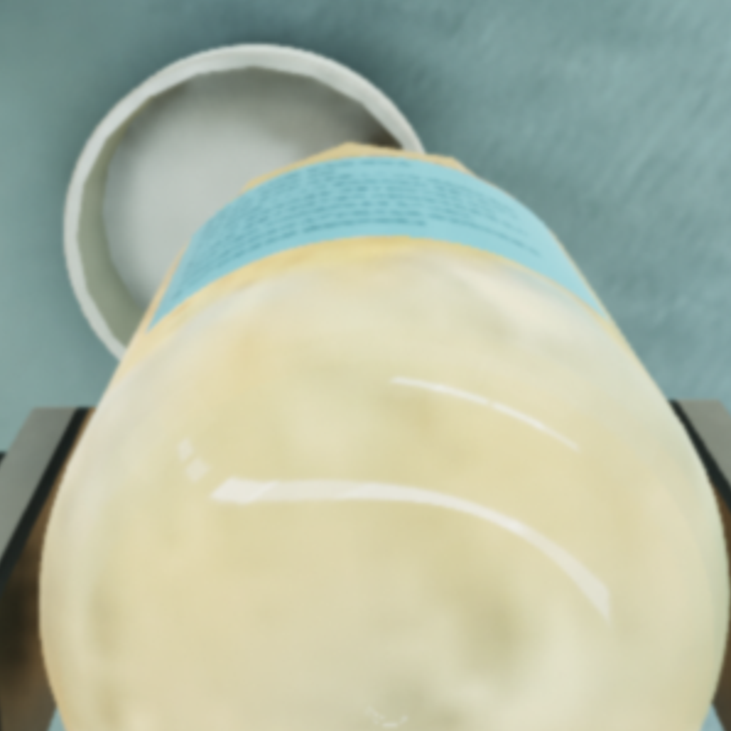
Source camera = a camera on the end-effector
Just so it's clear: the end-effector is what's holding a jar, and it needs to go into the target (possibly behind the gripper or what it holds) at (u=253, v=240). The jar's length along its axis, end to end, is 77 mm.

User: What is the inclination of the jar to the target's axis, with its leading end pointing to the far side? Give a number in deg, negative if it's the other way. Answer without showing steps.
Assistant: -0.4
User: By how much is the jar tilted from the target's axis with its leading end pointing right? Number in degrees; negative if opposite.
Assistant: -0.4
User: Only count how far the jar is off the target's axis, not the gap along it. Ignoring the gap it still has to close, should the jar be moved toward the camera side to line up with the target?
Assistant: Yes
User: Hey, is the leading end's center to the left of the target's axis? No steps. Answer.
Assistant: No
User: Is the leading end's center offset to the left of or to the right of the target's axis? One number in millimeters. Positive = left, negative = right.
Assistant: -21.7
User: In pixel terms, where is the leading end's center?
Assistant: (370, 333)
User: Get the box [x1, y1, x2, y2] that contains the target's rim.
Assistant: [77, 67, 429, 404]
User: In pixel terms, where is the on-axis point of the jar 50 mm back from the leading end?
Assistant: (381, 514)
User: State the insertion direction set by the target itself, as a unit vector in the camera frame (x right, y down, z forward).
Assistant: [-0.02, -0.20, 0.98]
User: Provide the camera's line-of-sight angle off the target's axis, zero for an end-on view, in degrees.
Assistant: 18.5°
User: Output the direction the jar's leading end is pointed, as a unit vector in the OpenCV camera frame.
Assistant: [-0.02, -0.21, 0.98]
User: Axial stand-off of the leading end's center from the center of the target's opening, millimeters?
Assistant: 24.4 mm
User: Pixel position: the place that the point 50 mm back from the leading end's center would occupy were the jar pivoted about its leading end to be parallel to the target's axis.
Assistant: (378, 511)
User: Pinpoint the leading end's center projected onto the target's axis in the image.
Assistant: (239, 287)
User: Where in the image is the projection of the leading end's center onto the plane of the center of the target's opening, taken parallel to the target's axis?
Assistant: (367, 281)
